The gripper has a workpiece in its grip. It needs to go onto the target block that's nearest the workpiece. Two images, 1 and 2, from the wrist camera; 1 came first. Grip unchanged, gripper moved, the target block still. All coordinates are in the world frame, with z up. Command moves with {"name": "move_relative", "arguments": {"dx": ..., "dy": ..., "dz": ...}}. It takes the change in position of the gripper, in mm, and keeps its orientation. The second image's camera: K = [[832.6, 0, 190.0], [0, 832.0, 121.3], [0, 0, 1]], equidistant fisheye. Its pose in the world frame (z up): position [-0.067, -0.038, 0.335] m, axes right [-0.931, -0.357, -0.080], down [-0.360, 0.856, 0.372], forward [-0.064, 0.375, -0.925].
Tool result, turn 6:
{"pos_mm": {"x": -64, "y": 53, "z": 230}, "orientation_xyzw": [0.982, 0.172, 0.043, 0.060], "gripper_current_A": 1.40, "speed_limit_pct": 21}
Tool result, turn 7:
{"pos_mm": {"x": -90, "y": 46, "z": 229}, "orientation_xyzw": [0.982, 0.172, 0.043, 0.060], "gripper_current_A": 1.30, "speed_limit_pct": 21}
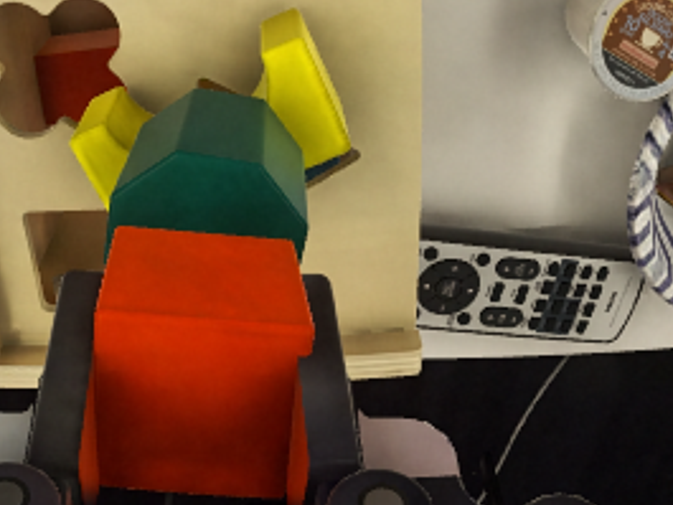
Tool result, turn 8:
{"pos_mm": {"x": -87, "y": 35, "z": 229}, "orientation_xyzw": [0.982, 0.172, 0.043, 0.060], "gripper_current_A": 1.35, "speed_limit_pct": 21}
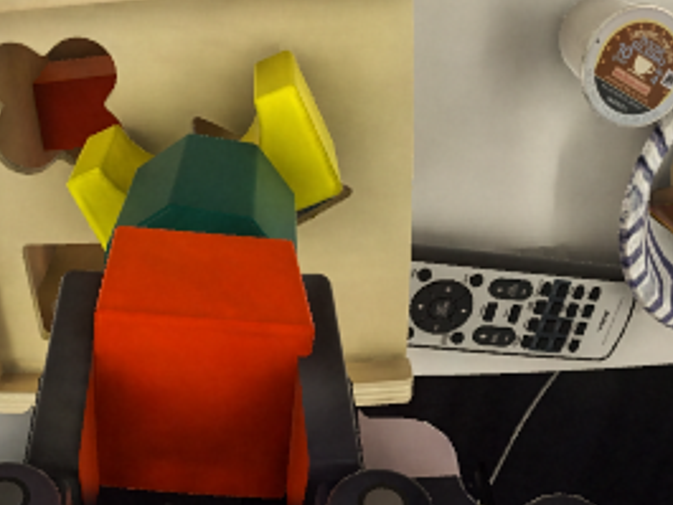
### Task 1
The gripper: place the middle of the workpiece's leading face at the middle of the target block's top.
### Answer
{"name": "move_relative", "arguments": {"dx": -3, "dy": 12, "dz": -23}}
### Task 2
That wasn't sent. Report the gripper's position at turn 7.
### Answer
{"x": -90, "y": 46, "z": 229}
